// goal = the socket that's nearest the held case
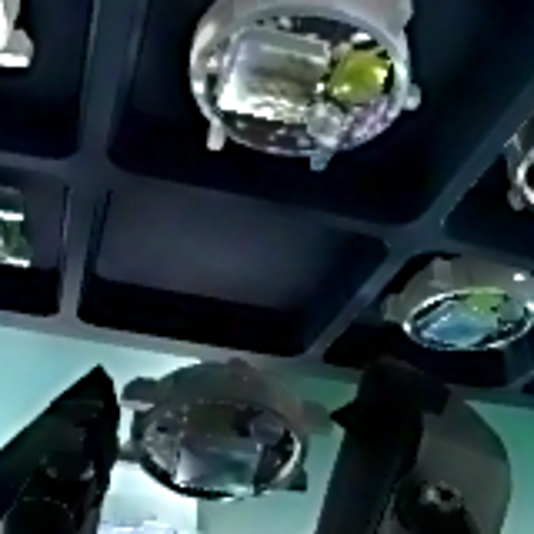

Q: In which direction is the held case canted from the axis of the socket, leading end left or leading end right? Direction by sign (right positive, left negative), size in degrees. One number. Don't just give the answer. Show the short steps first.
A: Leading end at (221,418)
10 mm back along its center line: (218,455)
If it were straight, that would be at (217,463)
The difference has a component of 0.2 px right
At about 4.85 px/mm, that's 0.2 / 4.85 = 0.0 mm
Its back end leans asin(0.0 / 10) = 0° that way
Answer: 0
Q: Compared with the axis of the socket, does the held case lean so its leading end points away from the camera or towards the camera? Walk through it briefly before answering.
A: If it were straight, the held case would be seen about 71° from end-on
It's seen about 49° from end-on
Its back end leans 71 - 49 = 22° towards the camera, so its leading end points away from the camera
Answer: away
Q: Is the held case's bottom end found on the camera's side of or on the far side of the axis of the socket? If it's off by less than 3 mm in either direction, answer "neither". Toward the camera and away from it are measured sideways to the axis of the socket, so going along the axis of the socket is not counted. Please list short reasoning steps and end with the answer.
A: Leading end at (221,418), socket at (218,287)
Gap along the axis ≈ 32.1 mm
Pushed straight in, it lands at (230,287)
Its miss has a component of 0.7 px towards the camera
Scale that way ≈ 2.12 px/mm
Offset = 0.7 / 2.12 = 0.3 mm
Answer: neither
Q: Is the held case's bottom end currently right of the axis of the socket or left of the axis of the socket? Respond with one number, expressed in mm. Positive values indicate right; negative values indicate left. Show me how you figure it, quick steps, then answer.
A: Leading end at (221,418), socket at (218,287)
Gap along the axis ≈ 32.1 mm
Pushed straight in, it lands at (230,287)
Its miss has a component of 12.0 px right
Scale that way ≈ 4.31 px/mm
Offset = 12.0 / 4.31 = 2.8 mm
Answer: 2.8
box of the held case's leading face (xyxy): [137, 358, 305, 469]
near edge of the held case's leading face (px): (226,358)
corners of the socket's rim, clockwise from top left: (101,183), (398,242), (298,359), (76,322)
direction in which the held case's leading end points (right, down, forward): [0.09, -0.64, 0.76]
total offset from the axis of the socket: 2.8 mm
